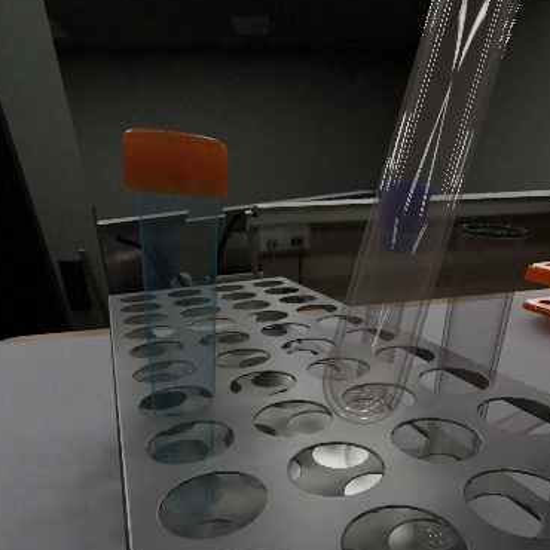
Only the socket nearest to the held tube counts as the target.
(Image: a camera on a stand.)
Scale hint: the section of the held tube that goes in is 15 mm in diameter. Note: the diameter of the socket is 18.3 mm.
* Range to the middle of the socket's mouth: 8.8 cm
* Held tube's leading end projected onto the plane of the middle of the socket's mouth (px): [351, 464]

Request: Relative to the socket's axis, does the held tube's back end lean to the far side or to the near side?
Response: Far side
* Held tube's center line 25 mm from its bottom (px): [390, 291]
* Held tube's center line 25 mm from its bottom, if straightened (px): [350, 286]
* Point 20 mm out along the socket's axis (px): [333, 370]
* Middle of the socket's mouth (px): [335, 466]

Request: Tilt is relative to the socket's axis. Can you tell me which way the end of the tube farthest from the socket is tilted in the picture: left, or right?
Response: Right

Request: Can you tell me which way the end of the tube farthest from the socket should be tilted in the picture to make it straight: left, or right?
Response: Left

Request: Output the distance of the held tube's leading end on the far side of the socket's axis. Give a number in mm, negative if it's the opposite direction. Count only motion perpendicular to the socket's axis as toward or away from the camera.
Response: 1
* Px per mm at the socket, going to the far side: 3.0
